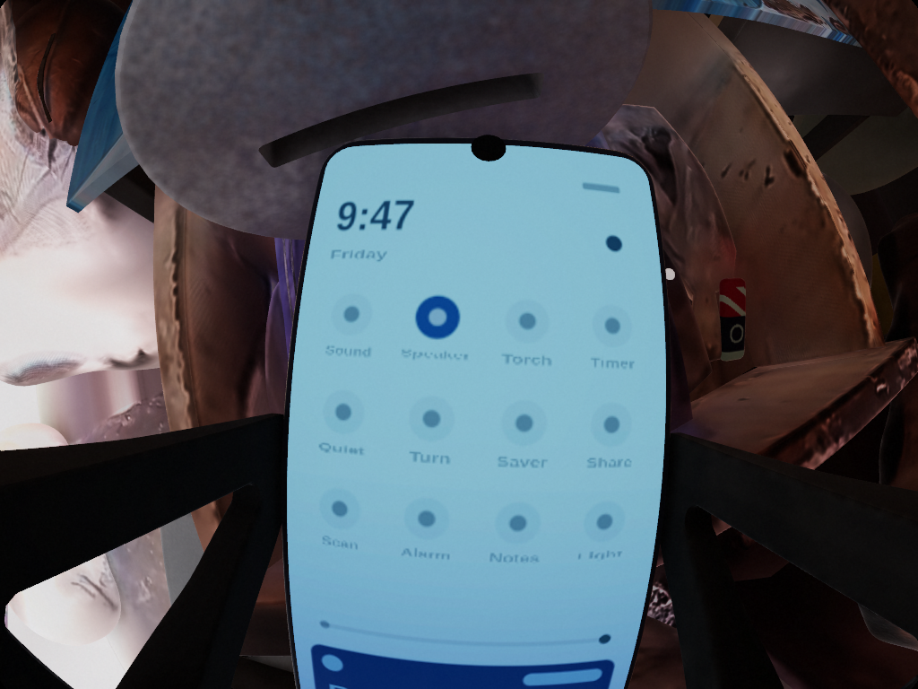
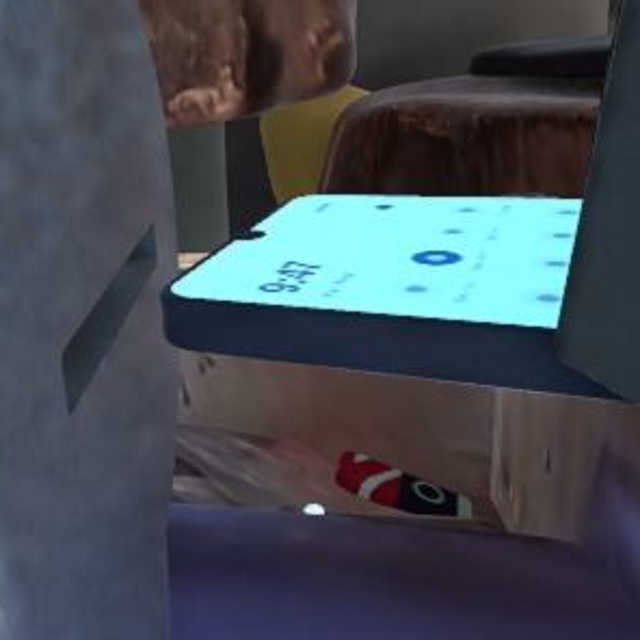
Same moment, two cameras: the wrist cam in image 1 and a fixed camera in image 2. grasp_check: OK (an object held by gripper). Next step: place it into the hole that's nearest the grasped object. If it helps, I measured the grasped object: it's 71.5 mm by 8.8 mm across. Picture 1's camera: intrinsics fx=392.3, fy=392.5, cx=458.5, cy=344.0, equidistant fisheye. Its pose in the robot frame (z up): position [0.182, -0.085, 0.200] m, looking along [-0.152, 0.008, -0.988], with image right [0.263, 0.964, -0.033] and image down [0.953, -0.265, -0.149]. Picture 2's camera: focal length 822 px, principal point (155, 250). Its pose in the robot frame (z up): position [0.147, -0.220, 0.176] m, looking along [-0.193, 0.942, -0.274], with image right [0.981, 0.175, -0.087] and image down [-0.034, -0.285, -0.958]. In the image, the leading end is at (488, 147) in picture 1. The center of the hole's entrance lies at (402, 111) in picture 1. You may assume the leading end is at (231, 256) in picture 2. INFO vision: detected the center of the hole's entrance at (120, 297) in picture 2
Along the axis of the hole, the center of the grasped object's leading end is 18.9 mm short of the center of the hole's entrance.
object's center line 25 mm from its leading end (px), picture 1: (485, 249)
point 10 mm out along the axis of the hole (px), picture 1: (410, 140)
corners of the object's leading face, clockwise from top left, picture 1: (340, 138), (635, 150), (623, 171), (351, 160)
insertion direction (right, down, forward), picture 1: [-0.26, -0.95, 0.15]
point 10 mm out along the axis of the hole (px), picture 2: (175, 296)
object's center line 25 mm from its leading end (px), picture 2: (359, 263)
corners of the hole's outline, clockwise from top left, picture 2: (153, 220), (157, 263), (68, 418), (60, 353)
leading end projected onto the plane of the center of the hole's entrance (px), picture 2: (136, 259)
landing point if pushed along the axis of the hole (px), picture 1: (464, 90)

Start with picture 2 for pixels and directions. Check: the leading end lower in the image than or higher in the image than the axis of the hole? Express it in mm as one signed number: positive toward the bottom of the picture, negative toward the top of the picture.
-7

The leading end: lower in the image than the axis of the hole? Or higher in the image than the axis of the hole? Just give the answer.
higher

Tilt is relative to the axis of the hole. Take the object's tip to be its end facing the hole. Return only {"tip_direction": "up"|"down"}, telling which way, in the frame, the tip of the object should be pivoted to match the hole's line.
{"tip_direction": "down"}

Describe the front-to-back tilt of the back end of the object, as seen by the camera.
Leaning toward the camera

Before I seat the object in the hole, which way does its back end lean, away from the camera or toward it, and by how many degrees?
Toward the camera, by 18 degrees.

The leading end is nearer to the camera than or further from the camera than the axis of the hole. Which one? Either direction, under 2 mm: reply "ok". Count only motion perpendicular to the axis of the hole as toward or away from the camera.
further

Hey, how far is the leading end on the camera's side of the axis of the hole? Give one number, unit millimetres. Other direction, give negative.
-14

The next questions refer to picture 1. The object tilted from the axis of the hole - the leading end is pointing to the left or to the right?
right

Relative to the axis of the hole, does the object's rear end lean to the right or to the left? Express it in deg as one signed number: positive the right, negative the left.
-18
